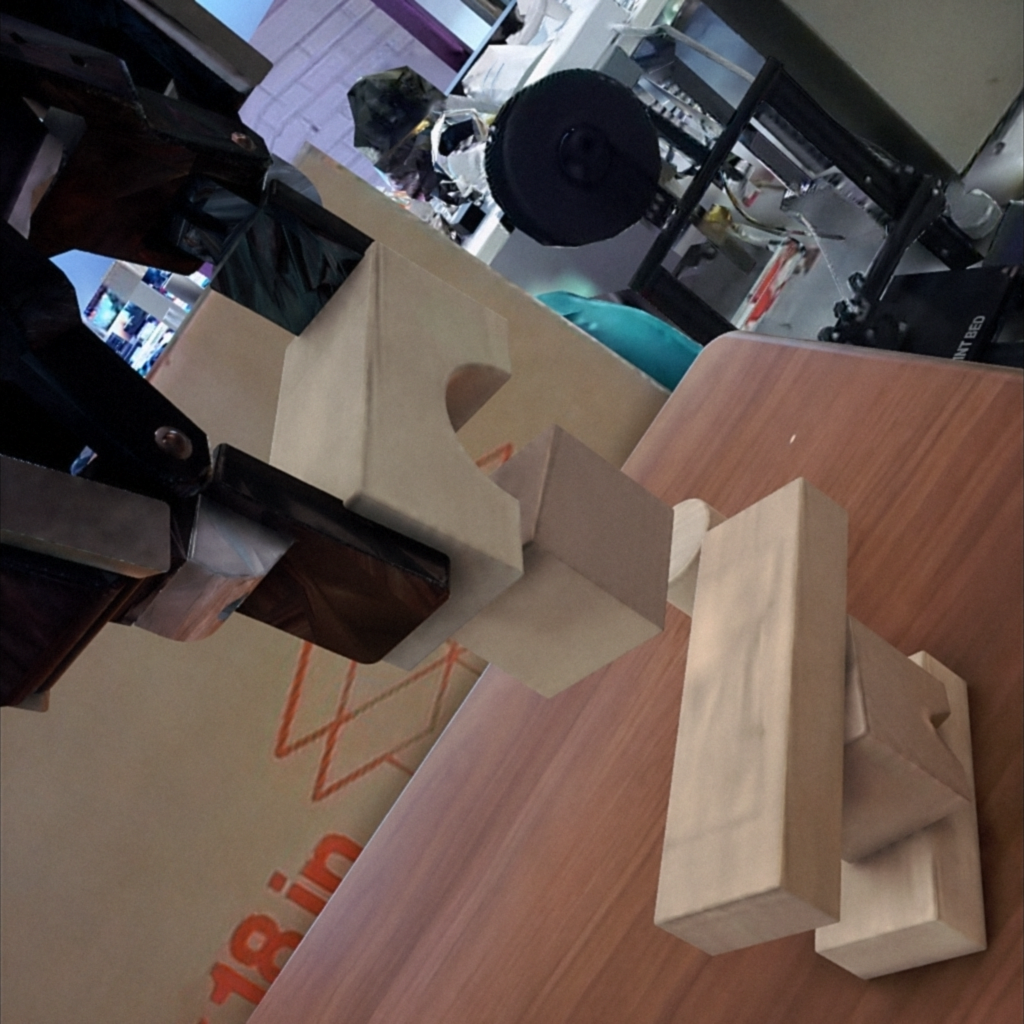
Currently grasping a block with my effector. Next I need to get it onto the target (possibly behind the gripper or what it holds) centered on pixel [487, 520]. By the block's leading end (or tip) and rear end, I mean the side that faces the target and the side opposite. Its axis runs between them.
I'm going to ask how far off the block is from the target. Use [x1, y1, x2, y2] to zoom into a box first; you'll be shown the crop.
[160, 240, 680, 760]
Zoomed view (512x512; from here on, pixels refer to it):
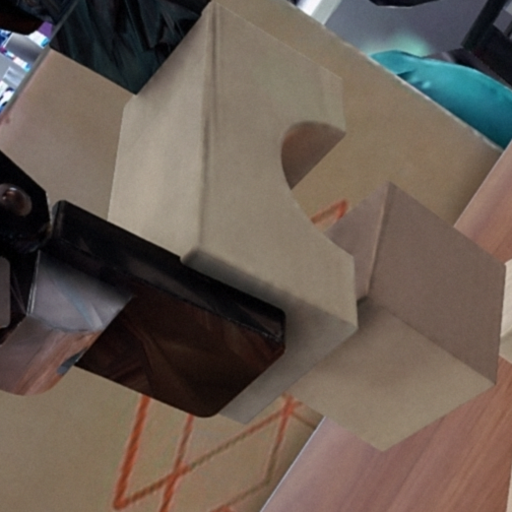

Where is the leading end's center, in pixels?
[298, 242]

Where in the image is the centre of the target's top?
[322, 275]

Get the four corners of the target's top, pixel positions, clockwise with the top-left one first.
[286, 259], [388, 175], [364, 295], [255, 377]

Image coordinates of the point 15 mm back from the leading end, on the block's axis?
[225, 203]

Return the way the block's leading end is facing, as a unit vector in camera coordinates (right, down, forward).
[0.78, 0.41, 0.47]

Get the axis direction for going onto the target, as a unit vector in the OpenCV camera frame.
[0.77, 0.52, 0.36]

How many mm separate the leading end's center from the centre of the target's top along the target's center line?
8 mm

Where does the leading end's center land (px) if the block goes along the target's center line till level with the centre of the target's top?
[334, 266]

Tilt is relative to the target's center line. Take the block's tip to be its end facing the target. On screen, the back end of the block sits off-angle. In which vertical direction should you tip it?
Up

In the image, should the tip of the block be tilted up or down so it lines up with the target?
down

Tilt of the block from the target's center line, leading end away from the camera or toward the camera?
away

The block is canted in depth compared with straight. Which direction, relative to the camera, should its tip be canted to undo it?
Toward the camera

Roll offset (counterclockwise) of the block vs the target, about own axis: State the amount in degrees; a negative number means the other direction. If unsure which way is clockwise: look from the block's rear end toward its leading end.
+7

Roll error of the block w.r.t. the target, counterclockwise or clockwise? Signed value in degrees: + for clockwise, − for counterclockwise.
-7

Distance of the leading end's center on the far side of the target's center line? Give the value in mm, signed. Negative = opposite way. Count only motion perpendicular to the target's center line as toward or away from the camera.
-2

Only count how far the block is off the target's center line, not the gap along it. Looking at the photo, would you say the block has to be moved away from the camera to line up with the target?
Yes
